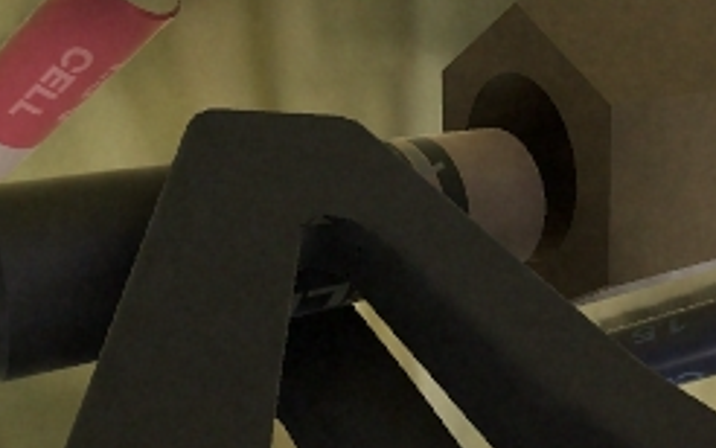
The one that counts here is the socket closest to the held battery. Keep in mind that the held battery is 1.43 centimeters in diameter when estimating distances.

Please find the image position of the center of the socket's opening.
(516, 167)
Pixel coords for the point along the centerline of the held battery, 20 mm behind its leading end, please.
(341, 224)
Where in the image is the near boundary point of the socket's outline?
(574, 155)
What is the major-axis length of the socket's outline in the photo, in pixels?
191
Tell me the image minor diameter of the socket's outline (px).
108
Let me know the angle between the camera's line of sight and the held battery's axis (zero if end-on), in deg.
50.5
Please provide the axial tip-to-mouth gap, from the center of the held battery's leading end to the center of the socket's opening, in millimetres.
1
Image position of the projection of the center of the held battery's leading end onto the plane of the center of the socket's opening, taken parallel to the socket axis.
(520, 194)
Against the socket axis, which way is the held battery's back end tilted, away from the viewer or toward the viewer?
toward
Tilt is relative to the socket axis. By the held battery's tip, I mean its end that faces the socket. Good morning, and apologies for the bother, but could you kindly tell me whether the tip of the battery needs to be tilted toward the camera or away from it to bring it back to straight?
Toward
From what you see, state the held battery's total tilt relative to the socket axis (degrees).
6.1
